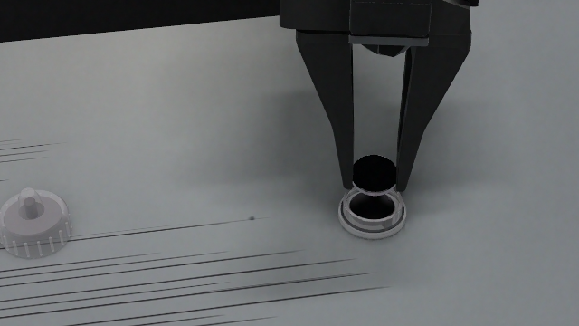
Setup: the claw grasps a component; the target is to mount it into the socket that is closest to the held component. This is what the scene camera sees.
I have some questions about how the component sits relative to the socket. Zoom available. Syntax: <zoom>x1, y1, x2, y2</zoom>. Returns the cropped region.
<zoom>310, 160, 410, 260</zoom>
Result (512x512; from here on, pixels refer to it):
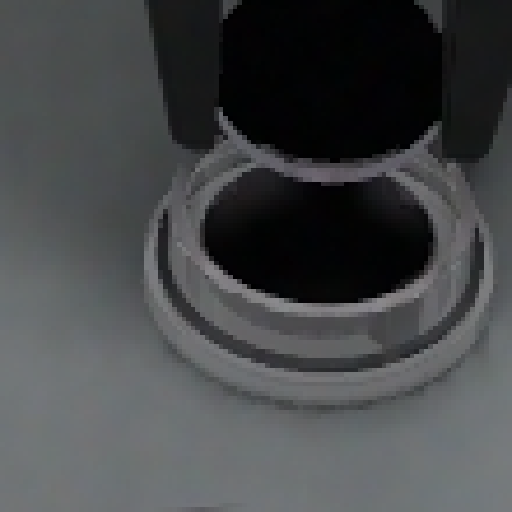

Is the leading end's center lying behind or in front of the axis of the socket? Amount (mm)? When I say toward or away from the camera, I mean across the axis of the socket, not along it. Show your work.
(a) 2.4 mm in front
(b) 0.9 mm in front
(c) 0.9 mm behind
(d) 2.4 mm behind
Leading end at [328, 88], socket at [322, 207]
Gap along the axis ≈ 11.2 mm
Pushed straight in, it lands at [323, 187]
Its miss has a component of 20.2 px away from the viewer
Scale that way ≈ 8.27 px/mm
Offset = 20.2 / 8.27 = 2.4 mm
Final answer: d

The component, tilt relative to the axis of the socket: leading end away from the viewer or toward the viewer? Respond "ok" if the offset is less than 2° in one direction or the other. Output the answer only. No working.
Away
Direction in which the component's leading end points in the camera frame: [0.02, 0.59, 0.81]
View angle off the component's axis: 35°
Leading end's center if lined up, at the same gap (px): [327, 108]
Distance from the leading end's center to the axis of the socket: 2.4 mm
